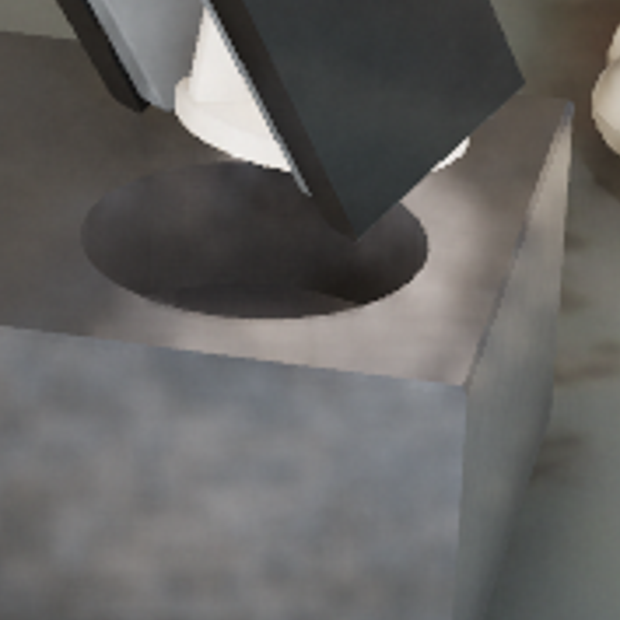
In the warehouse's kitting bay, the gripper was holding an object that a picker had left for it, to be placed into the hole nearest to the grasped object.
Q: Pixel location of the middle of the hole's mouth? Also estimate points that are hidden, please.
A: (254, 238)

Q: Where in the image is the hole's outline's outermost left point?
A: (80, 230)

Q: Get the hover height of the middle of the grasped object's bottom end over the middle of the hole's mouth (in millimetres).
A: 5 mm

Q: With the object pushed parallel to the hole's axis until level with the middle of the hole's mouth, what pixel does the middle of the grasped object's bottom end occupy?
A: (317, 185)

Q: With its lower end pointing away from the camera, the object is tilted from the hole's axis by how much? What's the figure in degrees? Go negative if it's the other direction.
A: -5

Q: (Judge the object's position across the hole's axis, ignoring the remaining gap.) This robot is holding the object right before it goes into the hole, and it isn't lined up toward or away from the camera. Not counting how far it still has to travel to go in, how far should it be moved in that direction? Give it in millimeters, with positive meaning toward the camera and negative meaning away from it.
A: +10 mm

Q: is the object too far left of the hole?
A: no

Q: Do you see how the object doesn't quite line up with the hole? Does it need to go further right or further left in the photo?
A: It needs to go further left.

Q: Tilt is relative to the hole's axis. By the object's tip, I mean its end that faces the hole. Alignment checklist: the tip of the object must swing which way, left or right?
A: right

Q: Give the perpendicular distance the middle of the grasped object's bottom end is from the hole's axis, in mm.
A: 11 mm

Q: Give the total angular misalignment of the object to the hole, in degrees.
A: 7°
